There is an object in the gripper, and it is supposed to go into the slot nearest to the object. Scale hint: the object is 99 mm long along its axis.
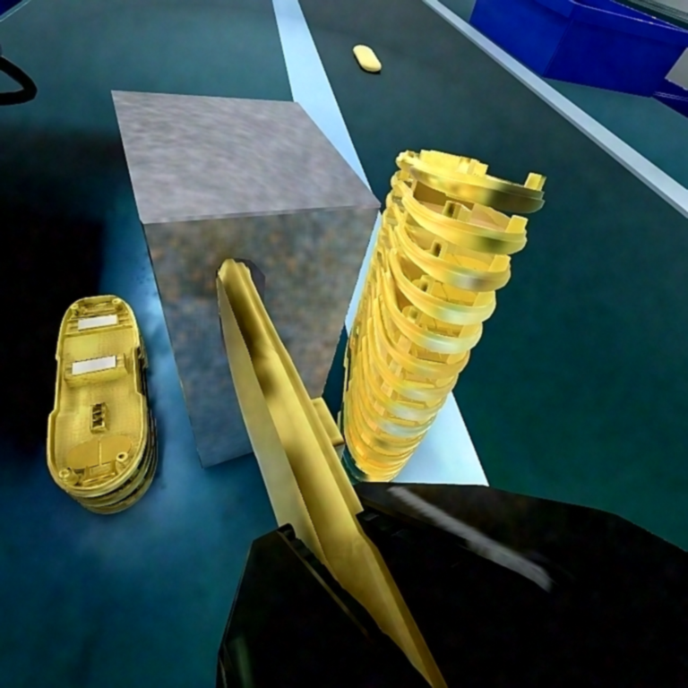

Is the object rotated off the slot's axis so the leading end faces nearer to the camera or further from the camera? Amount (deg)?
8° further
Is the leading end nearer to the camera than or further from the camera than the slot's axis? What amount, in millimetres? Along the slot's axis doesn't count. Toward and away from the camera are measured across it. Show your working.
Leading end at (229, 292), slot at (242, 314)
Gap along the axis ≈ 1.2 mm
Pushed straight in, it lands at (227, 288)
Its miss has a component of 28.9 px nearer to the camera
Scale that way ≈ 2.84 px/mm
Offset = 28.9 / 2.84 = 10.2 mm
Final answer: 10.2 mm nearer
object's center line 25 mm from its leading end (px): (259, 369)
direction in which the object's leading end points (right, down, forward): [-0.42, -0.67, 0.62]
